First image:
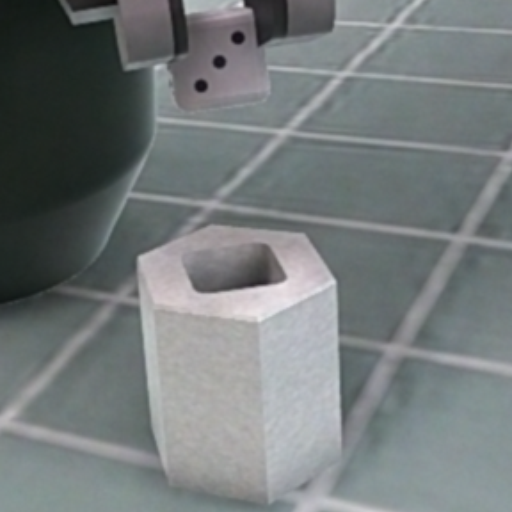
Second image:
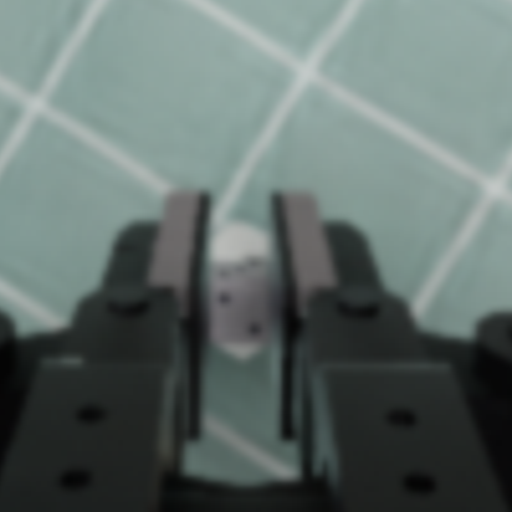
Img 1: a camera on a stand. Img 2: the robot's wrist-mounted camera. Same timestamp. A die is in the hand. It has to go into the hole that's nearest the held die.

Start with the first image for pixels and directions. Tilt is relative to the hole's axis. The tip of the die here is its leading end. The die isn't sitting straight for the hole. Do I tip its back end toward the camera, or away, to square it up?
Toward
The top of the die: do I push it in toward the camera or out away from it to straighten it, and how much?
In toward the camera, 14 degrees
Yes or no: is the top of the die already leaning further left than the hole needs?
yes
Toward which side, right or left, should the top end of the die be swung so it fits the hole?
right
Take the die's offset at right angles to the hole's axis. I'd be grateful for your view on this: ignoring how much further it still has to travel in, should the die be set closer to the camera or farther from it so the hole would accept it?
farther
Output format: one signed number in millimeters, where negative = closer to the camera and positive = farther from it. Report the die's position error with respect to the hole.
-1.7
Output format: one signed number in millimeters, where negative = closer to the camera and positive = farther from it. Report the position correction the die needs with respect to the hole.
1.7
